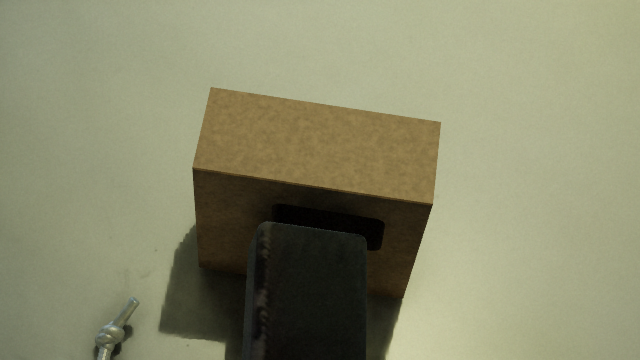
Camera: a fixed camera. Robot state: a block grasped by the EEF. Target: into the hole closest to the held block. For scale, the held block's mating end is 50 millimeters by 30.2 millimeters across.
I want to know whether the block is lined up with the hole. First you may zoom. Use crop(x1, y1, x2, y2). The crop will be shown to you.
crop(140, 100, 400, 360)
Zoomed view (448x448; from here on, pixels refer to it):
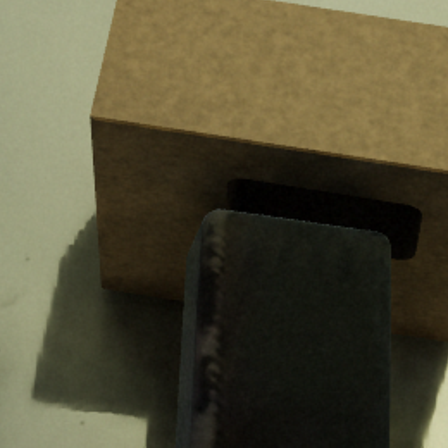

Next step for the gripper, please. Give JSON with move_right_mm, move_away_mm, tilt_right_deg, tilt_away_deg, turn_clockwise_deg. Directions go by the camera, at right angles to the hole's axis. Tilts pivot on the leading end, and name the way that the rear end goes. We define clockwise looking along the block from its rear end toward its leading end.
{"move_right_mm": 8.3, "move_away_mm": 2.5, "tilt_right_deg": -7, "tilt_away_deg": -4, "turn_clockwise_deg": -11}

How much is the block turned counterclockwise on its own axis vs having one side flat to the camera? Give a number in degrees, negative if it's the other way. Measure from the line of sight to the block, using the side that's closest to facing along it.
-13

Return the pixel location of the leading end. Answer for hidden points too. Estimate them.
[287, 236]

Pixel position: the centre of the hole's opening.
[323, 220]

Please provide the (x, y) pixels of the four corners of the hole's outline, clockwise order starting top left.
[227, 176], [427, 206], [413, 262], [224, 233]

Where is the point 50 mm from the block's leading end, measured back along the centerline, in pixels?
[281, 424]

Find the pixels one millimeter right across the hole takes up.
3.9

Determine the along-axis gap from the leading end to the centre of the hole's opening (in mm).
7.6 mm

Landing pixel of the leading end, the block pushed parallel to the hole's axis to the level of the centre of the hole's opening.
[292, 210]
